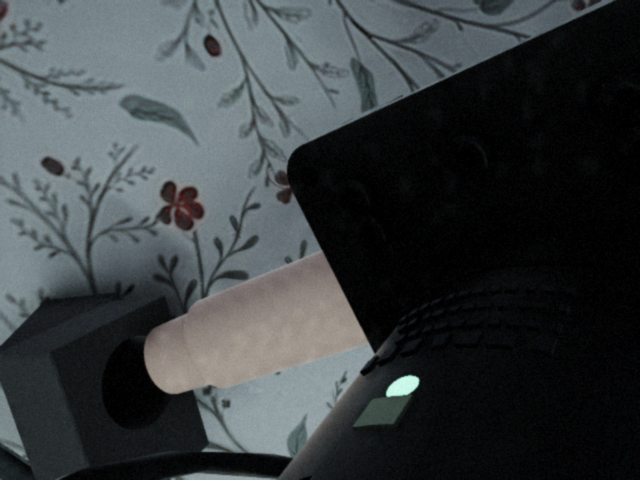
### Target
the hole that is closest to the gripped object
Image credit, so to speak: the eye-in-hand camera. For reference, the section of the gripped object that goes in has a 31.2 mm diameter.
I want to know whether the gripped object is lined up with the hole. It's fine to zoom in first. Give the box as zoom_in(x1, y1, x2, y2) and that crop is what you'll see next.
zoom_in(0, 110, 370, 480)
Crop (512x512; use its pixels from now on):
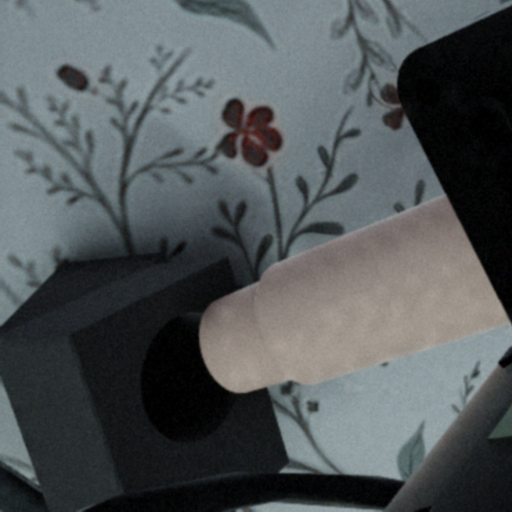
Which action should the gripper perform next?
Tilt the gripped object's back end 14° toward the bottom of the picture and 5° nearer to the camera, pivoting on its leading end. Move the gripped object 7.4 mm toward the bottom of the picture and 6.2 mm nearer to the camera. Then push it straight in.
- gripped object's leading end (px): (231, 346)
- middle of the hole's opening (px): (193, 376)
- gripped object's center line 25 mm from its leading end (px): (310, 317)
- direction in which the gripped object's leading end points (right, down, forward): [-0.87, 0.35, 0.35]
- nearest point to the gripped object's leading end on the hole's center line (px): (211, 376)
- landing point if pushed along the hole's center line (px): (213, 346)
